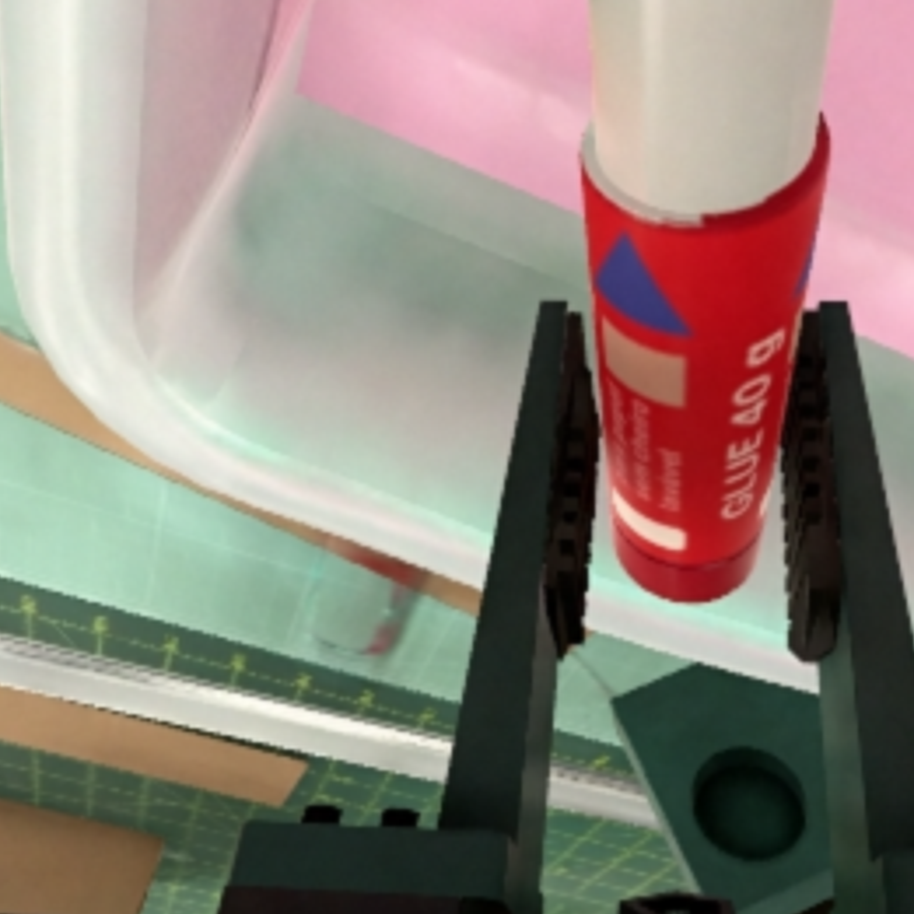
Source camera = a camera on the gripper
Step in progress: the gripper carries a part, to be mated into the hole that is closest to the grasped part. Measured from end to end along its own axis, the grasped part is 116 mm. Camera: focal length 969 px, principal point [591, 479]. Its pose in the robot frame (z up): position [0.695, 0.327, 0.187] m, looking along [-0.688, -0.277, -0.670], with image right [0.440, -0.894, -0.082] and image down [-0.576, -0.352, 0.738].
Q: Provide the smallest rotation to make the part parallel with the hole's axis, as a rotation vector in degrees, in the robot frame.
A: [-5, 8, 2]
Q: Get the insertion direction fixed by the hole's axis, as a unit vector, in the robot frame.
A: [-0.83, -0.55, 0.00]
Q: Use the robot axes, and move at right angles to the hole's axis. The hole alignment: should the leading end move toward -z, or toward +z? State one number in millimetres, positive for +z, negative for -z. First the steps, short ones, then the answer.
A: Move to the right ≈ 10.0 mm, along [0.55, -0.83, -0.05]
Move further from the camera ≈ -5.1 mm, along [-0.03, 0.04, -1.00]
z: 10.0 × -0.05 + -5.1 × -1.0 = 4.6 mm
Answer: +4.6
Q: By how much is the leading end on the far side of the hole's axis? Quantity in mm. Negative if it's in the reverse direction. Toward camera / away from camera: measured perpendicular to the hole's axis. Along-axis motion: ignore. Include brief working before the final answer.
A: Leading end at [685, 536], hole at [748, 801]
Gap along the axis ≈ 103.4 mm
Pushed straight in, it lands at [708, 783]
Its miss has a component of 18.5 px further from the camera
Scale that way ≈ 3.65 px/mm
Offset = 18.5 / 3.65 = 5.1 mm
Answer: +5.1
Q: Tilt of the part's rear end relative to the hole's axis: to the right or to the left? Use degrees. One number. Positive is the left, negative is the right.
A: -1
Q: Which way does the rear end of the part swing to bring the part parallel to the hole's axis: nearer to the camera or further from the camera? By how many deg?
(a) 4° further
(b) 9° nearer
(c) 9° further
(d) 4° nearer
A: c
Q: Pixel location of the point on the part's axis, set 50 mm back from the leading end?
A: [675, 363]
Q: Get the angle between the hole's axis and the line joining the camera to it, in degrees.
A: 24°
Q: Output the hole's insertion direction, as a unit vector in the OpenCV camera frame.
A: [0.13, 0.67, 0.73]
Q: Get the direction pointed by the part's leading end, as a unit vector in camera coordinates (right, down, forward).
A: [0.11, 0.55, 0.83]
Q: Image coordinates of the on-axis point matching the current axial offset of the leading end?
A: [741, 555]
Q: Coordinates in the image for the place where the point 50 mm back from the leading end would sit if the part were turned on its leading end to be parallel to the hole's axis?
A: [665, 325]
